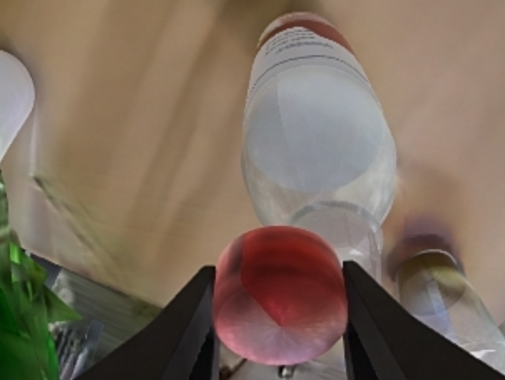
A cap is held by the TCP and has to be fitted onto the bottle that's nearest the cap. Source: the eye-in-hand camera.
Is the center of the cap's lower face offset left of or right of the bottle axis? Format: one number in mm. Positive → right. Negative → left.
-14.6
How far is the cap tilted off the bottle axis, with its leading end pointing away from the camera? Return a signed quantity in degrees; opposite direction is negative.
0.3
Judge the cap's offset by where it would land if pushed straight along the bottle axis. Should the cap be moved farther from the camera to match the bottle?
Yes
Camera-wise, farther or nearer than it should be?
Nearer
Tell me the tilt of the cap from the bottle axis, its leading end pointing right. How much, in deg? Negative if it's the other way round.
-1.2
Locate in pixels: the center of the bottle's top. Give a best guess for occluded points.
(335, 280)
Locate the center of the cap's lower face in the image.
(279, 276)
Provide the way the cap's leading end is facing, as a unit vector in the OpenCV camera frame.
[-0.03, -0.54, 0.84]
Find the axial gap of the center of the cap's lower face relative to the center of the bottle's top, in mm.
5.3 mm
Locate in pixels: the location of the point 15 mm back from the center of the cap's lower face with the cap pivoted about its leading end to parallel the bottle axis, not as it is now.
(279, 320)
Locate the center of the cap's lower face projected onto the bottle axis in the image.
(337, 293)
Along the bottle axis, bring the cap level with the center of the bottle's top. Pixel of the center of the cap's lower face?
(279, 262)
